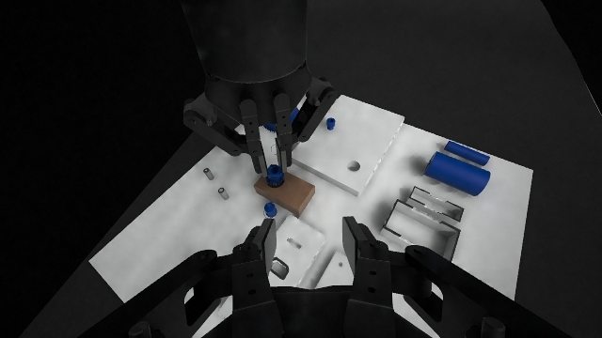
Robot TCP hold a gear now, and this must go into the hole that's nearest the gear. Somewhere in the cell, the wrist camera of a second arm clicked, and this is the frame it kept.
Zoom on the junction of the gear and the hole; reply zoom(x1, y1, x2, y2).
zoom(220, 130, 320, 230)
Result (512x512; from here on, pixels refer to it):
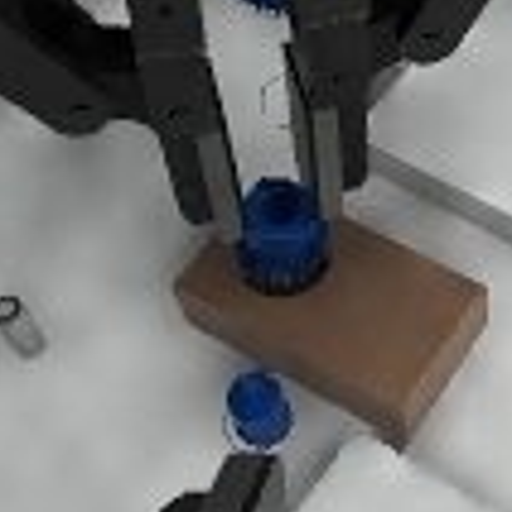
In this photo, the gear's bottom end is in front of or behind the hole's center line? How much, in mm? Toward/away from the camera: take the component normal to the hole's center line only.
0.5 mm in front
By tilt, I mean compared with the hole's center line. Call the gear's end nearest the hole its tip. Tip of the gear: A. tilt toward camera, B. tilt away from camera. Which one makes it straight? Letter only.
A
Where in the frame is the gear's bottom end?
(281, 244)
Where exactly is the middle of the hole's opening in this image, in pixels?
(283, 256)
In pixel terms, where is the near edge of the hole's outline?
(294, 295)
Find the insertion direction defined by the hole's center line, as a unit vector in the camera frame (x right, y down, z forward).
[0.06, 0.57, 0.82]
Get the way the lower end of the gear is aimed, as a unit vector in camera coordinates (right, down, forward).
[-0.08, 0.44, 0.90]
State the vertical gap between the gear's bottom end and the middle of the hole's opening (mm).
5.8
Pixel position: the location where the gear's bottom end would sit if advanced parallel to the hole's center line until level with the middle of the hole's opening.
(284, 257)
